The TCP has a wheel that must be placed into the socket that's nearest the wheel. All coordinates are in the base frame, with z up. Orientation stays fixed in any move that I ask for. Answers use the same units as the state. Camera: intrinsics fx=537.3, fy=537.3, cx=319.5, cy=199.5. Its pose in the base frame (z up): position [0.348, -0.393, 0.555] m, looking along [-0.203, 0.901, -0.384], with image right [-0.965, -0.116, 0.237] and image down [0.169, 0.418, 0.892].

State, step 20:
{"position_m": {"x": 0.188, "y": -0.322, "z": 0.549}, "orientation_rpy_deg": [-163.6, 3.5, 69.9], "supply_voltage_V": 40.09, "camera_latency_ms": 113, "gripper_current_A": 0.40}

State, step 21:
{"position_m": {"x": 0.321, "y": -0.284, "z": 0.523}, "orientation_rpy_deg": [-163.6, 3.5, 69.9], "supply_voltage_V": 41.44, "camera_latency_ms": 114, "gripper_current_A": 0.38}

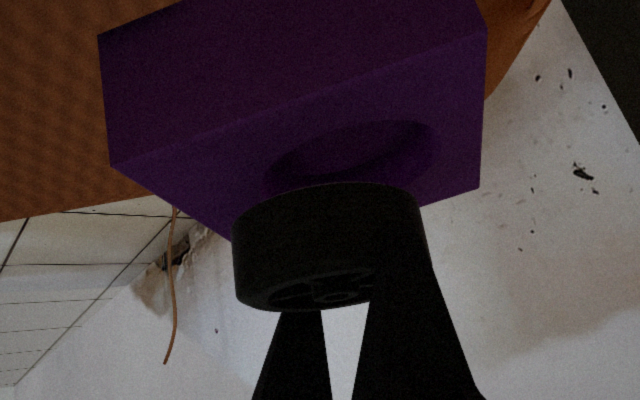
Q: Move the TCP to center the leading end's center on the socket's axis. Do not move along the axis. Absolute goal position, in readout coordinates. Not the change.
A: {"x": 0.311, "y": -0.281, "z": 0.523}
